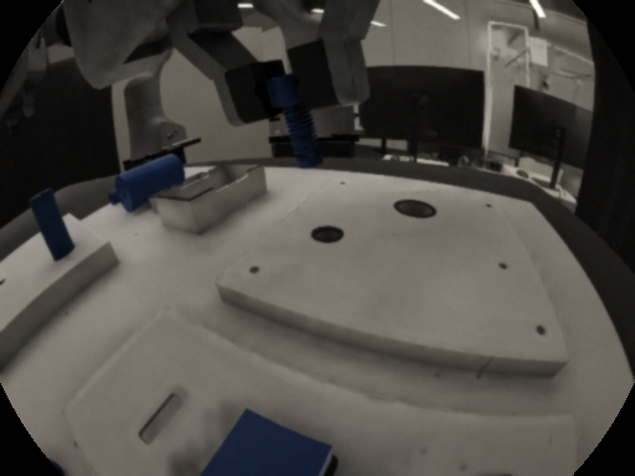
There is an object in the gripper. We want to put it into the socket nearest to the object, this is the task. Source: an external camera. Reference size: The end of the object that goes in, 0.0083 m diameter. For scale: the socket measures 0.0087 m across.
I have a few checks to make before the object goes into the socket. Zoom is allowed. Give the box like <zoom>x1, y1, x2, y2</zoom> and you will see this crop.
<zoom>210, 80, 470, 340</zoom>
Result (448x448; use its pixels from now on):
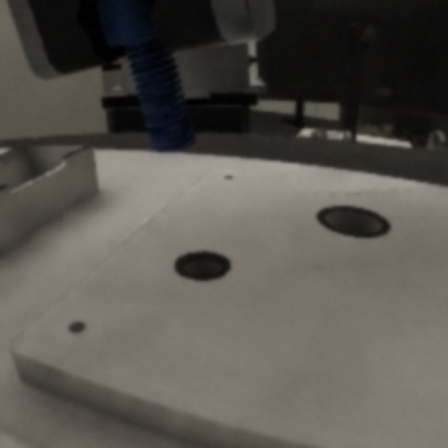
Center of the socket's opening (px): [202, 265]
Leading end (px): [174, 145]
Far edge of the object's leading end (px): [174, 138]
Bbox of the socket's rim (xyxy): [182, 255, 222, 275]
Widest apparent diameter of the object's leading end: 45 px
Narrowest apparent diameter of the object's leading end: 14 px
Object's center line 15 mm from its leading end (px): [154, 66]
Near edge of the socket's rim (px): [203, 275]
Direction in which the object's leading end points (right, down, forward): [0.22, 0.78, 0.58]
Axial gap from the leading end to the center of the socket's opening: 28.8 mm
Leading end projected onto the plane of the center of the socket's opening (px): [182, 280]
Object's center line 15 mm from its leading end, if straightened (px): [170, 63]
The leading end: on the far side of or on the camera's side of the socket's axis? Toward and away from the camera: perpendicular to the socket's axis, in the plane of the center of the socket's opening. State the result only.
Camera's side
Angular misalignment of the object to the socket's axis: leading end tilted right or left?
Right
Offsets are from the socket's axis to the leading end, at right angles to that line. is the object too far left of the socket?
yes
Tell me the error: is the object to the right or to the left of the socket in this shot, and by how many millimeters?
To the left, 4.5 millimeters
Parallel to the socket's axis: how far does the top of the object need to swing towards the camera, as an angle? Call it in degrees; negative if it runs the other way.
-5
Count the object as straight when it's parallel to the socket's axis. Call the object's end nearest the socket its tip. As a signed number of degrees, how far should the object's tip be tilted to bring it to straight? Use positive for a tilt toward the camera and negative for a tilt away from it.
+5°
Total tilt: 12 deg
